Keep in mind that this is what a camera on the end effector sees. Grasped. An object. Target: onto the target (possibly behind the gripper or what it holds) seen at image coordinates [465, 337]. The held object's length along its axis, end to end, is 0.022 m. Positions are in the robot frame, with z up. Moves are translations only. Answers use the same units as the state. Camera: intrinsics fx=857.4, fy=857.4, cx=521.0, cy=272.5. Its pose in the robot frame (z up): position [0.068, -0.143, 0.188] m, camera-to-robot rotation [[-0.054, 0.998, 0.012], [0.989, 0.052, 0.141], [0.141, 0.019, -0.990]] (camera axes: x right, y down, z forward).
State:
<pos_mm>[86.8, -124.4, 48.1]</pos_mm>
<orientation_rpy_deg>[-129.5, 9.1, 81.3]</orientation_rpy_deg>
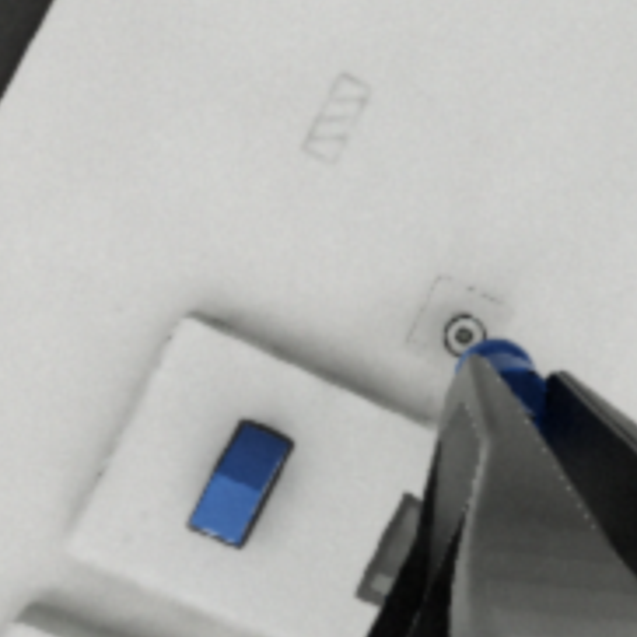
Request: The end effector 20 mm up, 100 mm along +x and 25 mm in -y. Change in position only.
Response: [100.0, -25.0, 20.0]
